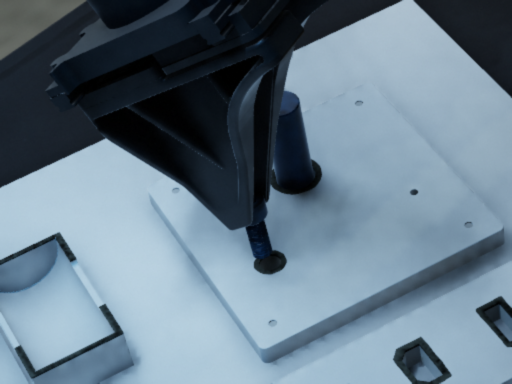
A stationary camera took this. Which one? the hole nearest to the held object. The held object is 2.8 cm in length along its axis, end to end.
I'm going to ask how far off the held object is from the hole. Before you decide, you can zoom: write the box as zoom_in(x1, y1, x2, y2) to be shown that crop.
zoom_in(200, 210, 300, 310)
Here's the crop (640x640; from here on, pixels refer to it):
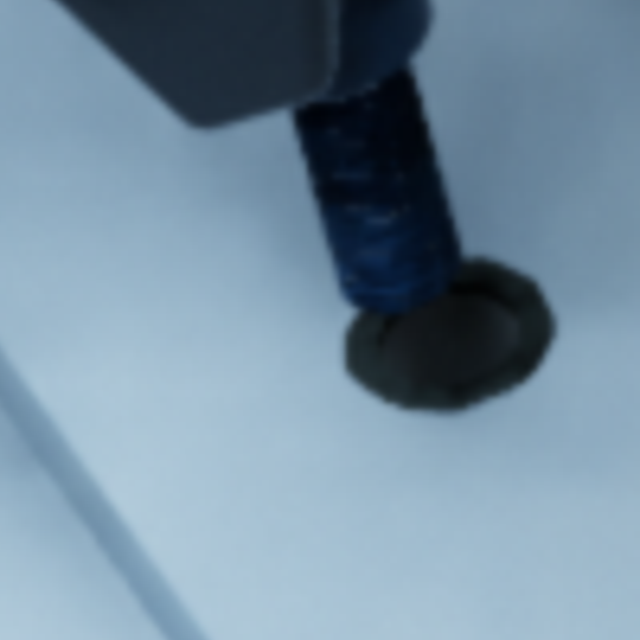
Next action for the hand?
Swing the held object's top 7 deg toward the viewer, pivoting on its bottom. Move the held object 2 mm to the right. Then slide it straight in.
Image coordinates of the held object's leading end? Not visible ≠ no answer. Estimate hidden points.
x=402, y=275
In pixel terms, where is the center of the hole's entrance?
x=448, y=334
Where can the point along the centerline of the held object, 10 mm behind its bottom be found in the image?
x=369, y=155
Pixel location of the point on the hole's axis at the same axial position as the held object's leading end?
x=433, y=268
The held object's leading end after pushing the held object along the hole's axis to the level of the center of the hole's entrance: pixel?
x=418, y=341
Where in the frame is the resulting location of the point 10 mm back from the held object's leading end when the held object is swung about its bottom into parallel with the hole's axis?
x=377, y=166
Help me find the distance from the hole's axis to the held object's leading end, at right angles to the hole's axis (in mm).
2 mm
